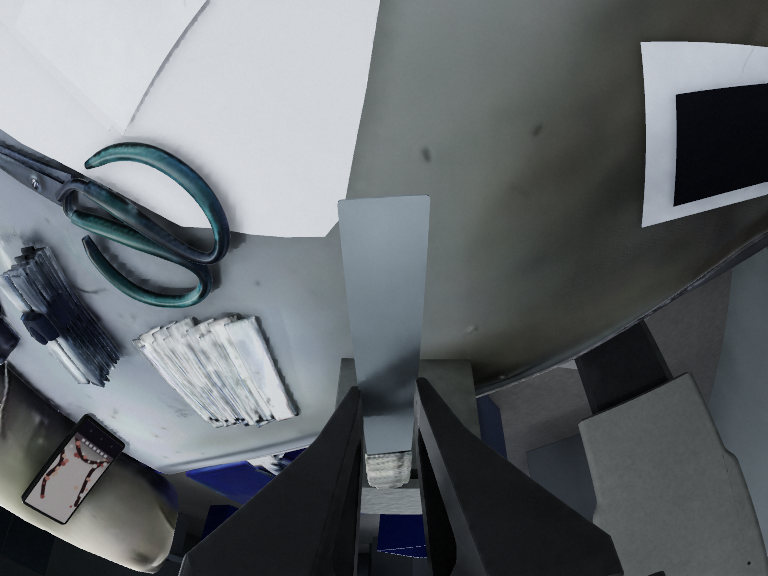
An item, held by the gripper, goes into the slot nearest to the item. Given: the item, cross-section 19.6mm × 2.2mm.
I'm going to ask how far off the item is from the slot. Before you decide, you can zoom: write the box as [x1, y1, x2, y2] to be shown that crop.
[300, 380, 450, 530]
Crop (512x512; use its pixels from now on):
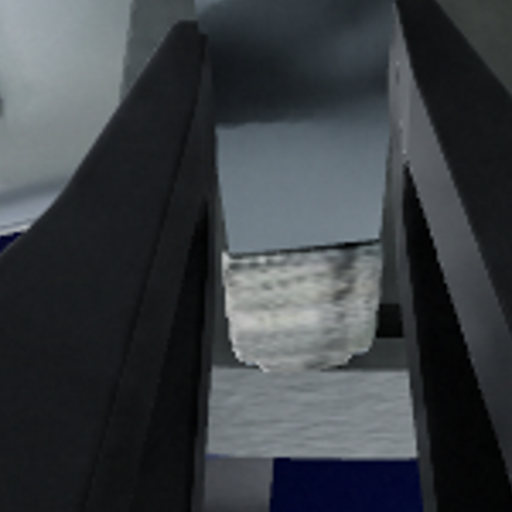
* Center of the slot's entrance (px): (382, 320)
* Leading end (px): (304, 365)
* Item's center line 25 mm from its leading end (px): (303, 303)
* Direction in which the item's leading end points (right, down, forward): [0.02, 0.76, 0.65]
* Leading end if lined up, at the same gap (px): (382, 319)

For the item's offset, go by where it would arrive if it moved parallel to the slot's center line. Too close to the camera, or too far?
Too close.

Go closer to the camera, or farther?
Farther.

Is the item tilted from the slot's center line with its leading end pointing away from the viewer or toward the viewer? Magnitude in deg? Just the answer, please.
0.8 degrees toward

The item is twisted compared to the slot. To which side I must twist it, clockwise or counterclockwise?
Clockwise

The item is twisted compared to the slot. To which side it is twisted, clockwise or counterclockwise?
Counterclockwise

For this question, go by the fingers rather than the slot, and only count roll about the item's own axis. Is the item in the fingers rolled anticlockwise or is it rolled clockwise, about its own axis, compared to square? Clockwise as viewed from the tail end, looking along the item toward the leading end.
Anticlockwise
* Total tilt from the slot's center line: 1.0 degrees
